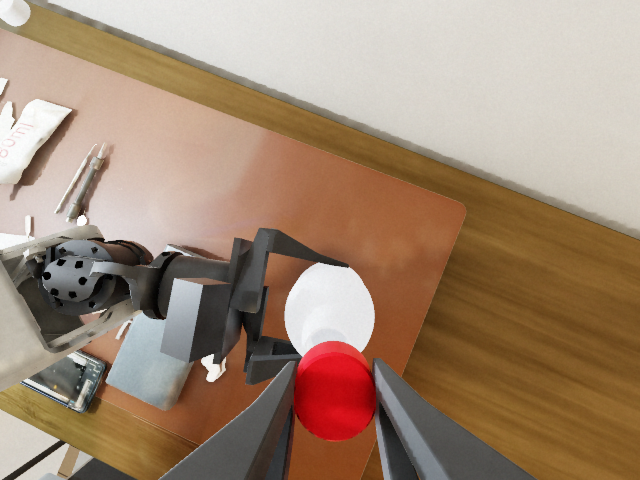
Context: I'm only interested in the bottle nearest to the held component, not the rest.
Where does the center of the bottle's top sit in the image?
[328, 350]
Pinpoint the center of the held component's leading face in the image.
[333, 379]
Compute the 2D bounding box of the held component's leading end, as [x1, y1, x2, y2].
[296, 340, 371, 418]
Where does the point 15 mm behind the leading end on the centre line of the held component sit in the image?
[334, 397]
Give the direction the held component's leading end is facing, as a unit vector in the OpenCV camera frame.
[0.02, 0.09, 1.00]
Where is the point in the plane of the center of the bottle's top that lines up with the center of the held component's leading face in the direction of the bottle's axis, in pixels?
[333, 357]
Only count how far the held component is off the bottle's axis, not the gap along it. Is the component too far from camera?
Yes
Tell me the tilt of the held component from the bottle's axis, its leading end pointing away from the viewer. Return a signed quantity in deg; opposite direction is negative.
0.9
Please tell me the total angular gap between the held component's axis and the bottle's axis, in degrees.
1.4°
